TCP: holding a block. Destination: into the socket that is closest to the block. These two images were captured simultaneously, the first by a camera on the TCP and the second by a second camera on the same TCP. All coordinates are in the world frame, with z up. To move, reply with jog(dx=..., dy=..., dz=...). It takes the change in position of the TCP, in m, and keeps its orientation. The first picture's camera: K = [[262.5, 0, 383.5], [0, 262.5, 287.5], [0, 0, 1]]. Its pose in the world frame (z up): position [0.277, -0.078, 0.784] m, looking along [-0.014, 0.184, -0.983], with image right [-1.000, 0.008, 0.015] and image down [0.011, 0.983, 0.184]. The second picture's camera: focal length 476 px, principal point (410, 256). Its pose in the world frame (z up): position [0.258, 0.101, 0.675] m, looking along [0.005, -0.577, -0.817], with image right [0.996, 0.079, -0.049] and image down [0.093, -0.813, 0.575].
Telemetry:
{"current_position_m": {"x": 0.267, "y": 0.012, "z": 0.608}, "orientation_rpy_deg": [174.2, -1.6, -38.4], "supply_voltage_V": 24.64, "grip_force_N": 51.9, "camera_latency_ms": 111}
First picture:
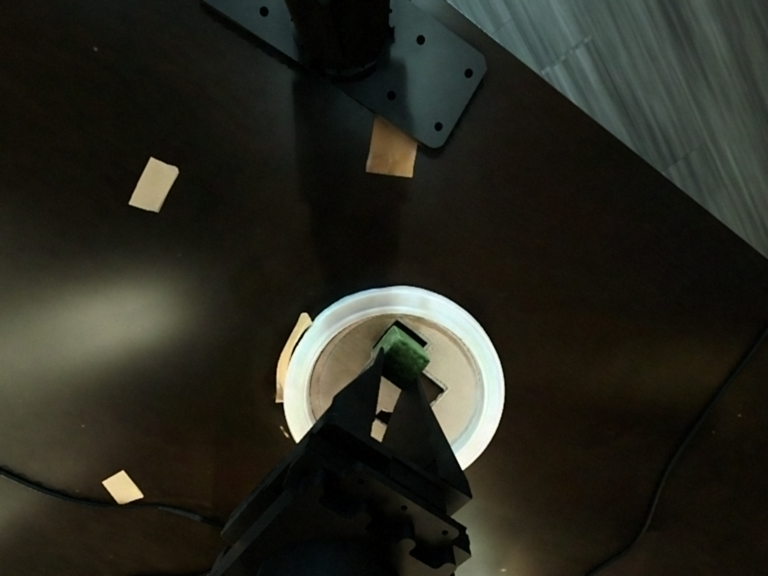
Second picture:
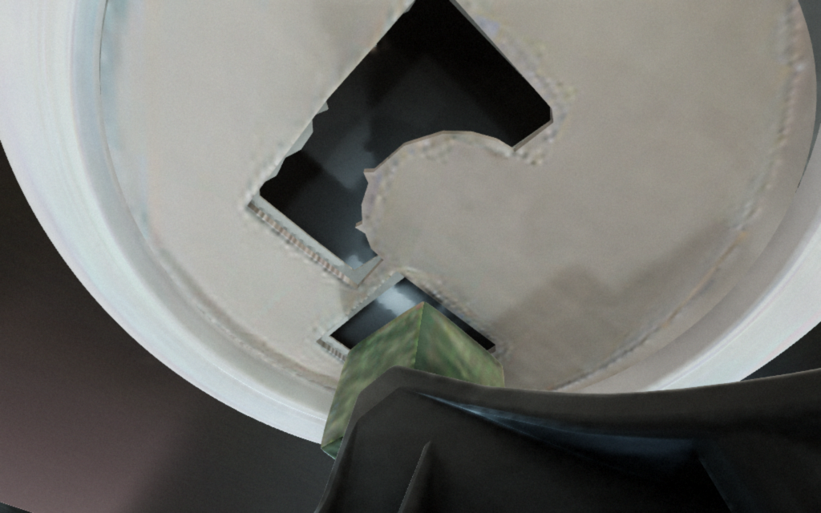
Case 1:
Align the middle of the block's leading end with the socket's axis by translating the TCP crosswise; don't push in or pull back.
jog(dx=-0.005, dy=-0.001, dz=0.000)
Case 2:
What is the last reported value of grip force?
51.9 N
